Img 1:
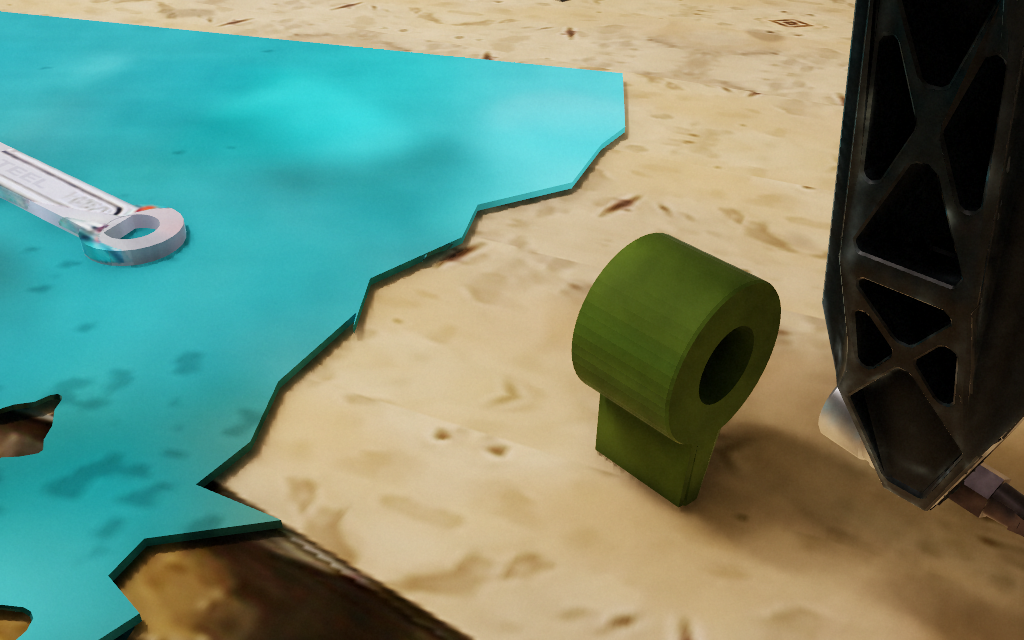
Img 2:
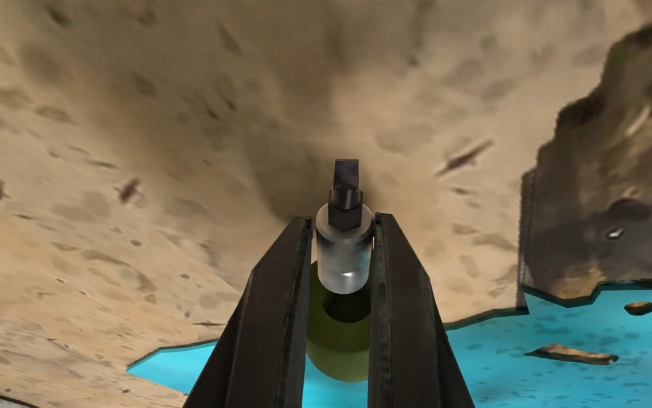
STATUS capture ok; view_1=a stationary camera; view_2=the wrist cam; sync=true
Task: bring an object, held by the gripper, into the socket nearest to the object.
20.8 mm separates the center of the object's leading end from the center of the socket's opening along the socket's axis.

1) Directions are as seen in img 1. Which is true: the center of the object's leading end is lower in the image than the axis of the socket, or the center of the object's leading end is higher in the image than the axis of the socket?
higher

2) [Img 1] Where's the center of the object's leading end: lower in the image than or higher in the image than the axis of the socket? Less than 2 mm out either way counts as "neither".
higher

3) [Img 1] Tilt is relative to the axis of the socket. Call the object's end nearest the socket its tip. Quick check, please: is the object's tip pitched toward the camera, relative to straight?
No

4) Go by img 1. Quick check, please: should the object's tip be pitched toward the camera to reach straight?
Yes

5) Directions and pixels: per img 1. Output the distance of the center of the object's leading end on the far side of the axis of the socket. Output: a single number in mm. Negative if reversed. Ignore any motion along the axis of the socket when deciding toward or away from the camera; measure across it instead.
-3.2

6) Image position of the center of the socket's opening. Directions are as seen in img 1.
(727, 365)

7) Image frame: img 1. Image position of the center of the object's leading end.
(840, 400)

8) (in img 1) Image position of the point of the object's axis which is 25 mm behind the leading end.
(991, 496)

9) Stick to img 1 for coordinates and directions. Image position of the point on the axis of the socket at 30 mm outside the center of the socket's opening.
(886, 455)

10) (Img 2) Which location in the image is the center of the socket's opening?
(348, 296)

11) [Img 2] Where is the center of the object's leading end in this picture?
(343, 273)

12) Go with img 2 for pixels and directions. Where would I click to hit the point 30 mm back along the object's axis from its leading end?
(346, 181)

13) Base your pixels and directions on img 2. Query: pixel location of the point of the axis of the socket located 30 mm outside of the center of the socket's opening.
(341, 231)

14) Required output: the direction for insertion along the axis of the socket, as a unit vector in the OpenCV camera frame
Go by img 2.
[0.09, 0.65, 0.75]

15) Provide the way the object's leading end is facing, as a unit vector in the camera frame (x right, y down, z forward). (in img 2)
[0.01, 0.67, 0.74]

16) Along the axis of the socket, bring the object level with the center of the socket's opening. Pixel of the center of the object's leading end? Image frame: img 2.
(347, 313)

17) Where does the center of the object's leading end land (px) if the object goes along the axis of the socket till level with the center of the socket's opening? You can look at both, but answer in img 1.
(731, 341)

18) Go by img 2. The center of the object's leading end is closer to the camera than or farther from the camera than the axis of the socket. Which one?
closer

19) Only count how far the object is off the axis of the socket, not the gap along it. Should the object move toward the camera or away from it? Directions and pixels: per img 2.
away
